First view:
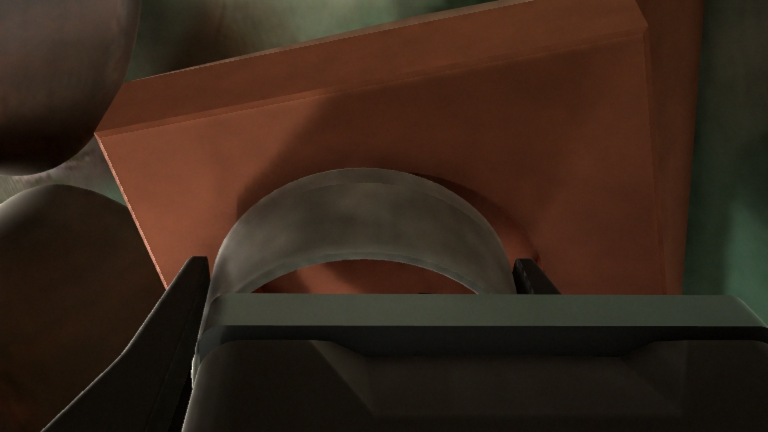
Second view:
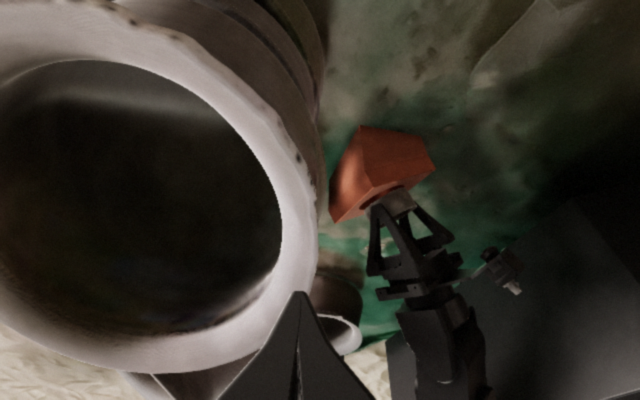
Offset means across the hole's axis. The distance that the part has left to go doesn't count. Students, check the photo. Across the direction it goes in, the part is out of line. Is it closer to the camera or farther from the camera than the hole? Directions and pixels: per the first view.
Closer
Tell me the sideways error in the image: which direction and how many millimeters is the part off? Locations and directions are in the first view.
Left, 6 mm
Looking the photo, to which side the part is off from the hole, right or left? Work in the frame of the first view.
Left
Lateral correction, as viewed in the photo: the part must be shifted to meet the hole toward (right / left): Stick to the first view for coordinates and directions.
Right
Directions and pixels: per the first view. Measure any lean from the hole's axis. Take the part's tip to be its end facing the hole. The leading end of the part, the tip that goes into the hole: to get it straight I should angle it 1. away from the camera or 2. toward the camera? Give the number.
2
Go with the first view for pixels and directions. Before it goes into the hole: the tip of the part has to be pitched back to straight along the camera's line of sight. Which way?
Toward the lens
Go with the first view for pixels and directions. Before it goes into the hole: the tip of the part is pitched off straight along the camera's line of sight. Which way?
Away from the lens
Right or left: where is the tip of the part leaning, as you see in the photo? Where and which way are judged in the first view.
left
